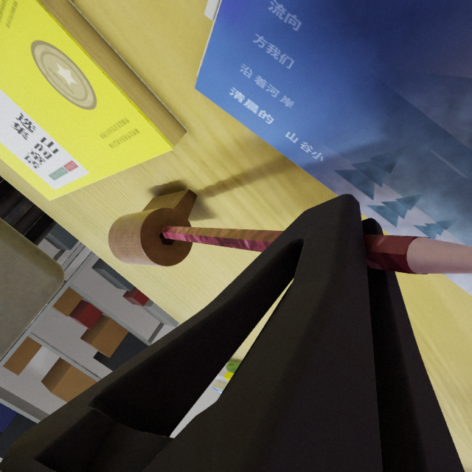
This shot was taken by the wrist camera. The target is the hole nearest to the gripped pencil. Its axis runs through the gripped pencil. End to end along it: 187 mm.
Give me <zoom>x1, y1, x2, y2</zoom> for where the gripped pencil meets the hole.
<zoom>110, 180, 210, 280</zoom>
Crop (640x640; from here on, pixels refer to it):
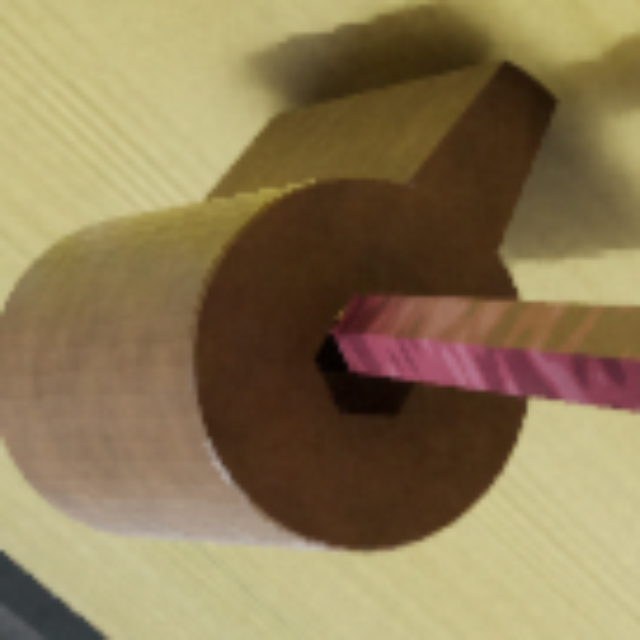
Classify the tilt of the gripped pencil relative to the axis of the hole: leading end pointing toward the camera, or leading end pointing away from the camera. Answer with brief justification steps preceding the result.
If it were straight, the gripped pencil would be seen about 26° from end-on
It's seen about 15° from end-on
Its rear end leans 26 - 15 = 11° toward the camera, so its leading end points away from the camera
Final answer: Away
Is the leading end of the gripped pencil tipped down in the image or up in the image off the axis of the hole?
Up
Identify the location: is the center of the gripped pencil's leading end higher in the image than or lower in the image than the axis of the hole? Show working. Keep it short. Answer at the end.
Leading end at [375, 333], hole at [369, 363]
Gap along the axis ≈ 3.1 mm
Pushed straight in, it lands at [358, 335]
Its miss has a component of 29.1 px up in the image
Scale that way ≈ 12.23 px/mm
Offset = 29.1 / 12.23 = 2.4 mm
Final answer: Higher
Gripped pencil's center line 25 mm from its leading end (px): [462, 341]
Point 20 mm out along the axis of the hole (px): [486, 356]
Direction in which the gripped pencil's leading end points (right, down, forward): [-0.40, -0.03, 0.92]
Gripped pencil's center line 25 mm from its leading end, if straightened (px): [527, 322]
